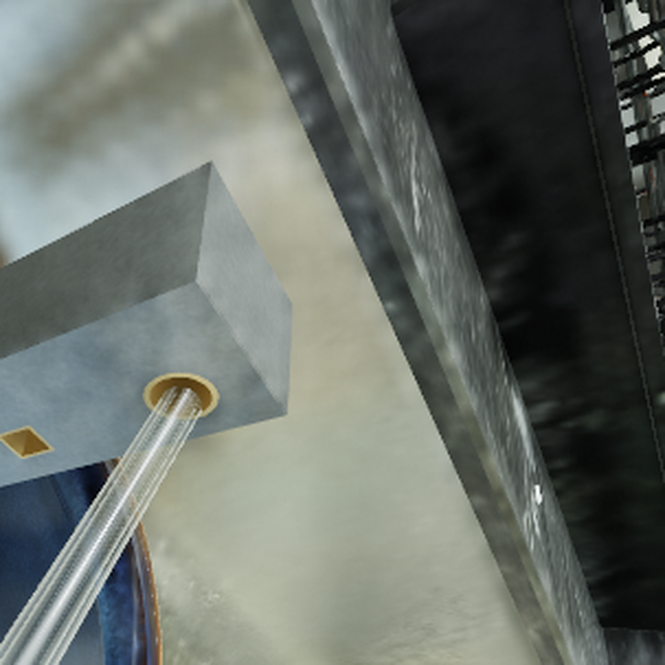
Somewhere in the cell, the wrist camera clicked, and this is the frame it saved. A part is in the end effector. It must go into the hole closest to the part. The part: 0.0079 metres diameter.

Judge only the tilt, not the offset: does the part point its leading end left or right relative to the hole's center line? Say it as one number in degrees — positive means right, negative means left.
13.3
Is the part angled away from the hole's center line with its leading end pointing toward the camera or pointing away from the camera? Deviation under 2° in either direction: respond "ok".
Away
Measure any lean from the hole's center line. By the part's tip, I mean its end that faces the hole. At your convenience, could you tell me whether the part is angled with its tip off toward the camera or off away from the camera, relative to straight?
Away
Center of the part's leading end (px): (181, 404)
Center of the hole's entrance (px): (180, 397)
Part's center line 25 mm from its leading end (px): (137, 477)
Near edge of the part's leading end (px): (185, 387)
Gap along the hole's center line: 2 mm
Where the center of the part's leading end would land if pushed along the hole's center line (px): (182, 397)
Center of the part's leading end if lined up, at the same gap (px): (179, 405)
